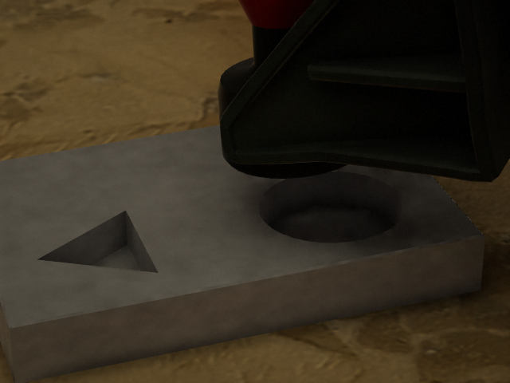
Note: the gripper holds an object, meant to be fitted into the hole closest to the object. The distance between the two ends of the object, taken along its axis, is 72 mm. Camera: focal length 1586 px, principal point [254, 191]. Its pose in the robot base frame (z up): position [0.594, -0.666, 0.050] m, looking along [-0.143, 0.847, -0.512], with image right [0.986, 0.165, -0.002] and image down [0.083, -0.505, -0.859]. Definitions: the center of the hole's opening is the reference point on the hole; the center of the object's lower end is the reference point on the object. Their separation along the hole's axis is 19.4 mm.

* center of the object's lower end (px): [295, 150]
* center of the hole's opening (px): [331, 205]
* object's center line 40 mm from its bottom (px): [285, 10]
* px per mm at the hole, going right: 3.6
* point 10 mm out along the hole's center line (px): [332, 174]
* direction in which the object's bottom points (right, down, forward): [0.08, 0.90, 0.44]
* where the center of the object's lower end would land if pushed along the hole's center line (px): [295, 211]
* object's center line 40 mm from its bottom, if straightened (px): [297, 14]
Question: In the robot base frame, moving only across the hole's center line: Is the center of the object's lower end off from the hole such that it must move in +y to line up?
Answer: yes
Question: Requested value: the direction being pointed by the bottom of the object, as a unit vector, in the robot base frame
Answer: [0.09, -0.07, -0.99]
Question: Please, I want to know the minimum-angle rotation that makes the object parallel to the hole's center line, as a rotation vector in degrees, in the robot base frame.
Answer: [4, 5, 0]
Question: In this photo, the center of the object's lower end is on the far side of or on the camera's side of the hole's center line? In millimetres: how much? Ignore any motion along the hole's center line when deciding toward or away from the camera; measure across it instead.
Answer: camera's side, 3.5 mm
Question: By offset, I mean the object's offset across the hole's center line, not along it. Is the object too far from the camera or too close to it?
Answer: Too close to the camera, by 3.5 mm.
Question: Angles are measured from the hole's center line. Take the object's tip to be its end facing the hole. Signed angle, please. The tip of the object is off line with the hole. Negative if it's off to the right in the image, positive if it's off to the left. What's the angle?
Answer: -5°
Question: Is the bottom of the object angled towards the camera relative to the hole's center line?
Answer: yes
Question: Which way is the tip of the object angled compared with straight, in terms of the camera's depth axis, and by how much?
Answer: Toward the camera, 5°
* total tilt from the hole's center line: 7 degrees
